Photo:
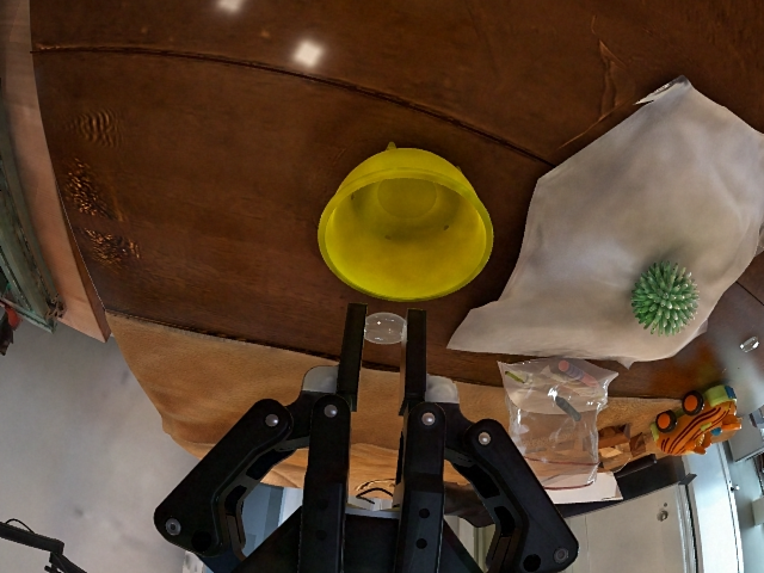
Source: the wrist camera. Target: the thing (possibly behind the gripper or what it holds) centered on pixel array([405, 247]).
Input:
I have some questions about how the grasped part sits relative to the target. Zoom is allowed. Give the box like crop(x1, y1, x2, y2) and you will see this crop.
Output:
crop(240, 40, 590, 390)
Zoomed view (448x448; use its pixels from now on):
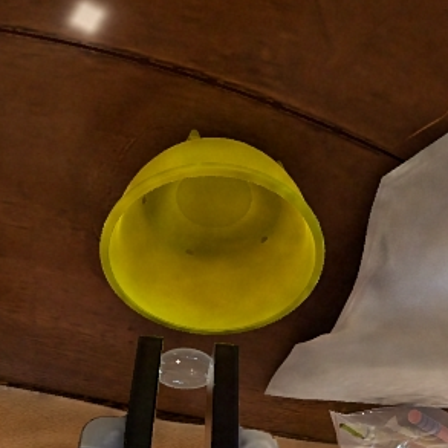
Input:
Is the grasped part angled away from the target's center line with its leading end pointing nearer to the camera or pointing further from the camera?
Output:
Nearer
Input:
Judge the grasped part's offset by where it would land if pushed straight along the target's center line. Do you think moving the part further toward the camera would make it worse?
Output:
No
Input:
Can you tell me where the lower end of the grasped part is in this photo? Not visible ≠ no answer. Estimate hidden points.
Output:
[185, 354]
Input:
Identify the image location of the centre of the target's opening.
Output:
[212, 265]
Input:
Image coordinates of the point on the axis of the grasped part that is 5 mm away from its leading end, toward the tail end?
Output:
[185, 368]
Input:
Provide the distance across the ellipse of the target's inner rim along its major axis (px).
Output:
208
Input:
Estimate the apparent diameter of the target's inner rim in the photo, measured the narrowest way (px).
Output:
153
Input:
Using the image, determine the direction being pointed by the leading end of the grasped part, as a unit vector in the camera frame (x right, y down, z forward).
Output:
[0.04, -0.83, 0.56]
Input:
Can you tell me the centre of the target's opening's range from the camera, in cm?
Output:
12.3 cm
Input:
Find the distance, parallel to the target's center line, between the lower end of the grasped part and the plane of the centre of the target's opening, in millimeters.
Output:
3.9 mm
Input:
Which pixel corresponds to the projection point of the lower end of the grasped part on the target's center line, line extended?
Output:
[212, 275]
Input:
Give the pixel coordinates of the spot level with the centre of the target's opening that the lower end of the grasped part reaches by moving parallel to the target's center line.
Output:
[186, 344]
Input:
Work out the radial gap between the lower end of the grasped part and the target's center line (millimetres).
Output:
34.8
